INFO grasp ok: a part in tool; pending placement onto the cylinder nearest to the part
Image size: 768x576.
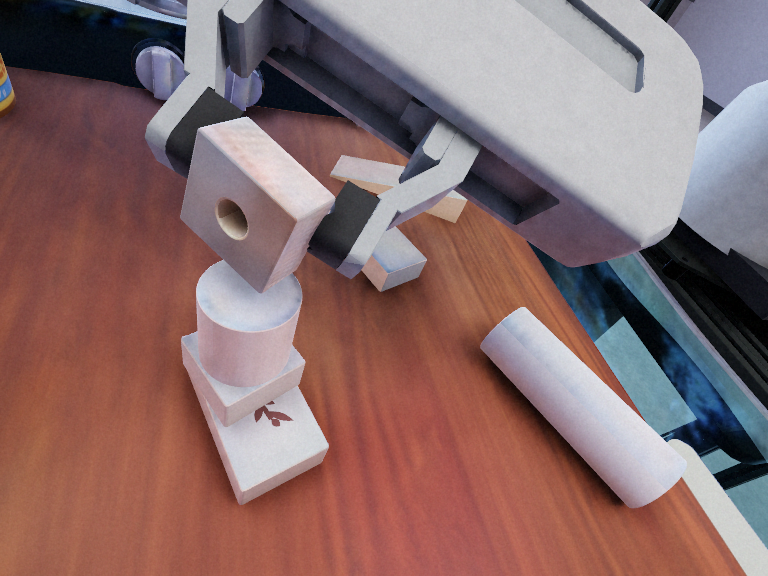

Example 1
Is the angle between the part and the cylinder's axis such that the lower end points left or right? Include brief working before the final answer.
Lower end at (240, 245)
20 mm back along its center line: (260, 192)
If it were straight, that would be at (244, 183)
The difference has a component of 16.8 px right
At about 4.48 px/mm, that's 16.8 / 4.48 = 3.8 mm
Its tail end leans asin(3.8 / 20) = 11° that way, so its lower end points left
Answer: left

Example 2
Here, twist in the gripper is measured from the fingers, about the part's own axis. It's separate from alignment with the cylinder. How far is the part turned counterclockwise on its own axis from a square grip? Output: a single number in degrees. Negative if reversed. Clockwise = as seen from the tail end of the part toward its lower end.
-16

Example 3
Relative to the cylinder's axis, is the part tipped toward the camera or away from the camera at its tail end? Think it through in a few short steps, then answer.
If it were straight, the part would be seen about 47° from end-on
It's seen about 42° from end-on
Its tail end leans 47 - 42 = 5° toward the camera, so its lower end points away from the camera
Answer: toward

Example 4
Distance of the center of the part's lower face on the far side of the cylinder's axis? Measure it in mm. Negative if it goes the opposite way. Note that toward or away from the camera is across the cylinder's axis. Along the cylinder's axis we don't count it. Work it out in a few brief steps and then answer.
Lower end at (240, 245), cylinder at (251, 290)
Gap along the axis ≈ 12.5 mm
Pushed straight on, it lands at (238, 277)
Its miss has a component of 12.3 px away from the camera
Scale that way ≈ 2.58 px/mm
Offset = 12.3 / 2.58 = 4.8 mm
Answer: +4.8

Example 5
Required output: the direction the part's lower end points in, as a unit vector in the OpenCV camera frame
[-0.47, 0.56, 0.68]

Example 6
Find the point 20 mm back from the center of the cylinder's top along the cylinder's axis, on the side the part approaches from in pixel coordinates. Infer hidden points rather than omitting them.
(256, 238)

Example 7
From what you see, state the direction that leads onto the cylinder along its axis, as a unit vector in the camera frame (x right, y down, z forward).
[-0.29, 0.66, 0.69]

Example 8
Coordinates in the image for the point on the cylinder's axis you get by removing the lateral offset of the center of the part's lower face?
(254, 259)
